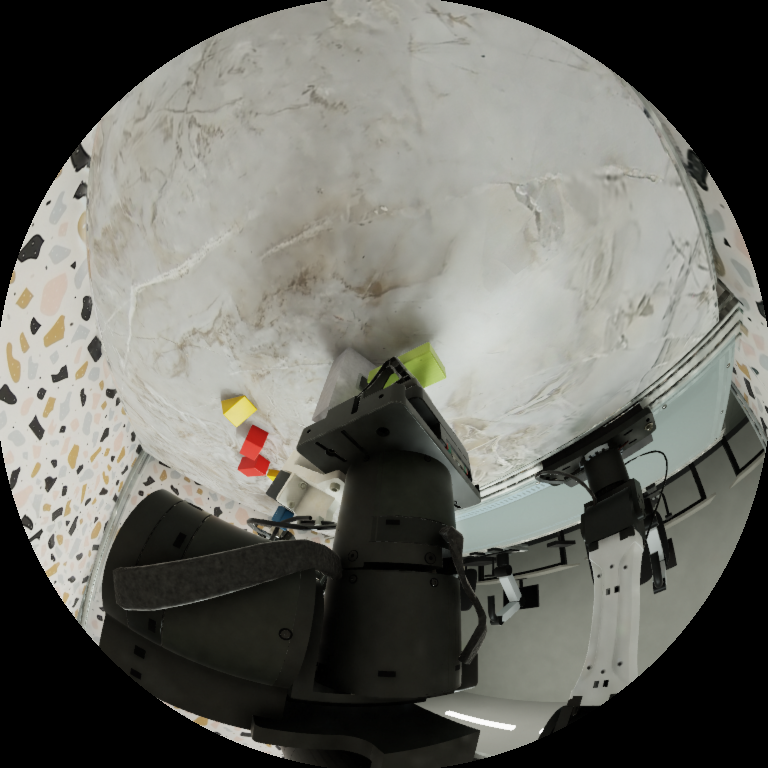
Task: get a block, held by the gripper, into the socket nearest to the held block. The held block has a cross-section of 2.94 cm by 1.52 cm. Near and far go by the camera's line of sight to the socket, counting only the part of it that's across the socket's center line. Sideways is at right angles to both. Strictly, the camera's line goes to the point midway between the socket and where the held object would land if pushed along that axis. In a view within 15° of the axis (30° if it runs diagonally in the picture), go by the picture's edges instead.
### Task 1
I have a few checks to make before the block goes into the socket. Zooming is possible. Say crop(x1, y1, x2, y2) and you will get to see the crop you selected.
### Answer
crop(320, 310, 450, 440)
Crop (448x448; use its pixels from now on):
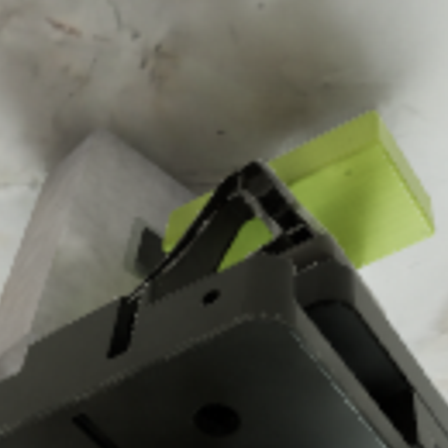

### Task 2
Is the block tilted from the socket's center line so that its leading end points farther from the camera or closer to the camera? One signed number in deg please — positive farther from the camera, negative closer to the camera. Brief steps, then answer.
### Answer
If it were straight, the block would be seen about 53° from end-on
It's seen about 65° from end-on
Its tail end leans 65 - 53 = 12° farther from the camera, so its leading end points closer to the camera
So: -12

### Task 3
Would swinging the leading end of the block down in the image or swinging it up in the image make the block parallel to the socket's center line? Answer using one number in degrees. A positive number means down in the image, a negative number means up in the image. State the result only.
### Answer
10

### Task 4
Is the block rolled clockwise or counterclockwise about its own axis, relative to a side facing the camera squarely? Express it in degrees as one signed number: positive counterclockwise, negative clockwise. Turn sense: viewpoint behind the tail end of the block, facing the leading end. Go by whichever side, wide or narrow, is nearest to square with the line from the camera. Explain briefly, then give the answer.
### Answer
Across its leading end, its midline runs from (163, 228) to (230, 309)
Square to the camera, that would run from (173, 216) to (223, 323)
So it's rolled about 31° counterclockwise
So: 31

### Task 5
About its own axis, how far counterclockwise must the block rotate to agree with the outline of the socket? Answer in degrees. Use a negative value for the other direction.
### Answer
5

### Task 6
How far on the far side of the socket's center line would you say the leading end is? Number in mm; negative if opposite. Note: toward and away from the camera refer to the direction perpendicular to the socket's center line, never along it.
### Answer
0.2
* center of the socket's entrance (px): (184, 279)
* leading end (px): (198, 269)
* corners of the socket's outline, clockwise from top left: (143, 225), (232, 287), (225, 332), (132, 269)
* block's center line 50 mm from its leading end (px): (375, 186)
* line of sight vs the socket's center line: 52°
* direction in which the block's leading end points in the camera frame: [-0.83, 0.39, 0.40]
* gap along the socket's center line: 4.9 mm
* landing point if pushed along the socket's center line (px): (185, 279)
